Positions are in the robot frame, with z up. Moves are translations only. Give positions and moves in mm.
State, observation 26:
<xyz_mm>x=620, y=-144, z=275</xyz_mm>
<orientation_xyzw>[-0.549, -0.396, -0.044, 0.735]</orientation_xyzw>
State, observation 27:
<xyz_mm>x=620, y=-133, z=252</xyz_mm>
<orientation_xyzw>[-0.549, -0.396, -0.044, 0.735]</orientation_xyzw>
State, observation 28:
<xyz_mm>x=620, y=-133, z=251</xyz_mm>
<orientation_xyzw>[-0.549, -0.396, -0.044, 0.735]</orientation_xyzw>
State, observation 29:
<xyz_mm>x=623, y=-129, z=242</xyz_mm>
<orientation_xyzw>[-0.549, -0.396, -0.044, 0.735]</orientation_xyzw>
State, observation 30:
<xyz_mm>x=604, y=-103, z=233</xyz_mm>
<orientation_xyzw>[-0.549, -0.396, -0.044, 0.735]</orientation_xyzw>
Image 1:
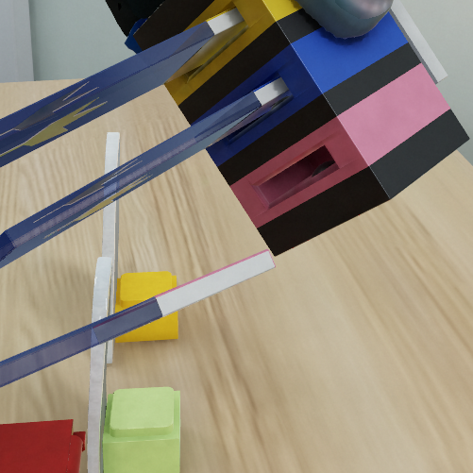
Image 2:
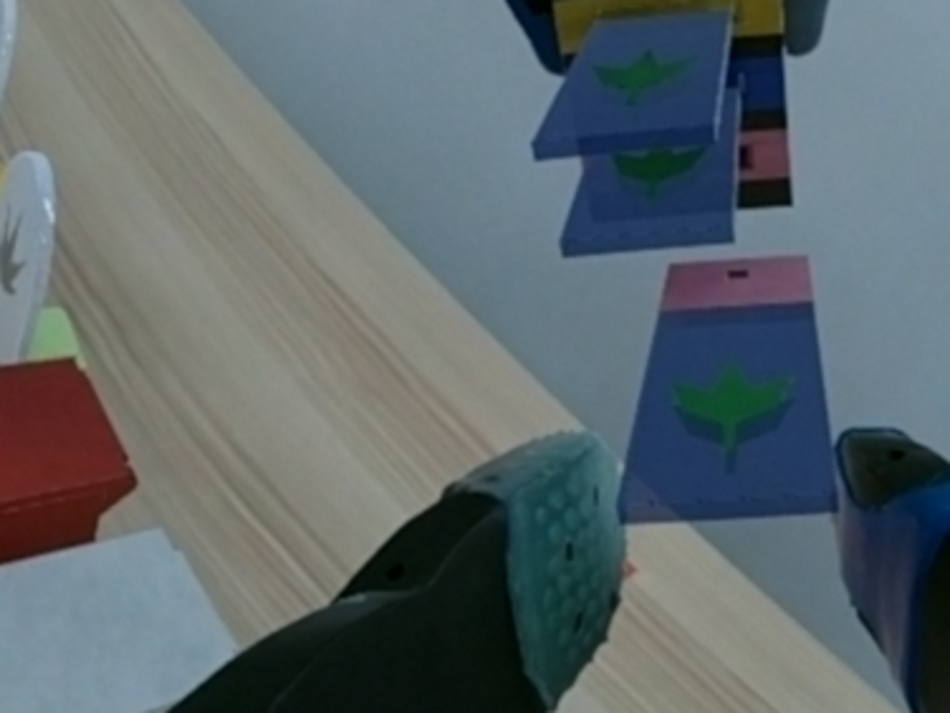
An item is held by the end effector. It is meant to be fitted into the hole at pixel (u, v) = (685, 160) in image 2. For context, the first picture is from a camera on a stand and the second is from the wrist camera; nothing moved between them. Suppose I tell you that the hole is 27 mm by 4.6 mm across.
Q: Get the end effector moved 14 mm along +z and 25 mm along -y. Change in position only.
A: x=0, y=-25, z=14
